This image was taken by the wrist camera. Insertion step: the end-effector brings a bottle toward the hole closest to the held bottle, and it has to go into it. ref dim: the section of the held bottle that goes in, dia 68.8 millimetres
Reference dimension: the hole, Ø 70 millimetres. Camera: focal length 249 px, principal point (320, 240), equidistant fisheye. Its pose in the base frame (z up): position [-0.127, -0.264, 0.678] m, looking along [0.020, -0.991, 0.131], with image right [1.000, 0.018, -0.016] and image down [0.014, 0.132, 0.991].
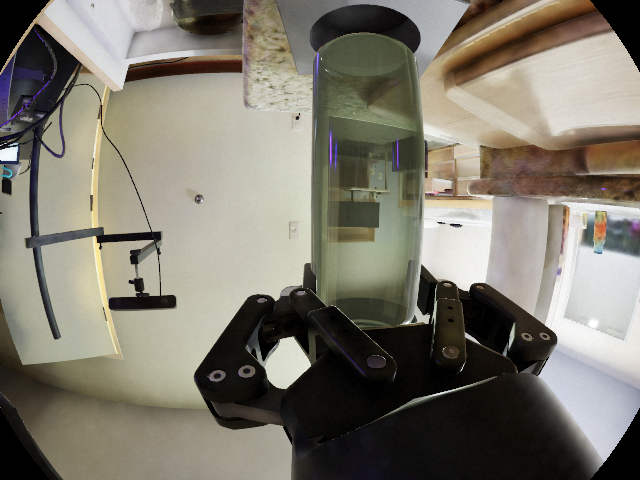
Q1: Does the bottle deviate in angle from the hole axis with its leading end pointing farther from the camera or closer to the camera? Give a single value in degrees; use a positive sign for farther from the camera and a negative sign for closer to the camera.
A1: -1
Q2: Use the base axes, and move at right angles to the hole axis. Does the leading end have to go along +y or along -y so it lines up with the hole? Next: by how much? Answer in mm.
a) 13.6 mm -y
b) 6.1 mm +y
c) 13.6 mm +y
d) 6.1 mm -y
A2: c
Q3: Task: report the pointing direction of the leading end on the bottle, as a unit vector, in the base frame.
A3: [-0.01, 0.01, -1.00]
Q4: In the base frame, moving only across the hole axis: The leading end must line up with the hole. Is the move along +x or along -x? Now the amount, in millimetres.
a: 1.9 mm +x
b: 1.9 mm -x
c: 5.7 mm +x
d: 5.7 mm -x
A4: b
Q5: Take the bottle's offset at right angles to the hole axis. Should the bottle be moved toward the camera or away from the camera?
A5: toward the camera
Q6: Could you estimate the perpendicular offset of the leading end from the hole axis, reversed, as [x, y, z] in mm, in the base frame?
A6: [-1.9, 13.6, 0.0]
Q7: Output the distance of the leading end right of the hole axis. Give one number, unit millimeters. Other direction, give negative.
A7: -1.0
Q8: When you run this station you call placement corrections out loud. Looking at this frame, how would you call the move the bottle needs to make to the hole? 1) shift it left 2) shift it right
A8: 2
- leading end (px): (364, 57)
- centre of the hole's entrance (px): (365, 40)
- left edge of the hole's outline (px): (310, 44)
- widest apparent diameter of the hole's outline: 112 px
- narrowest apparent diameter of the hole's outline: 63 px
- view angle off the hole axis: 52°
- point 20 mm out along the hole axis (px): (366, 65)
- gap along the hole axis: 5.1 mm
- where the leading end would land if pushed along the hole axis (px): (364, 52)
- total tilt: 1°
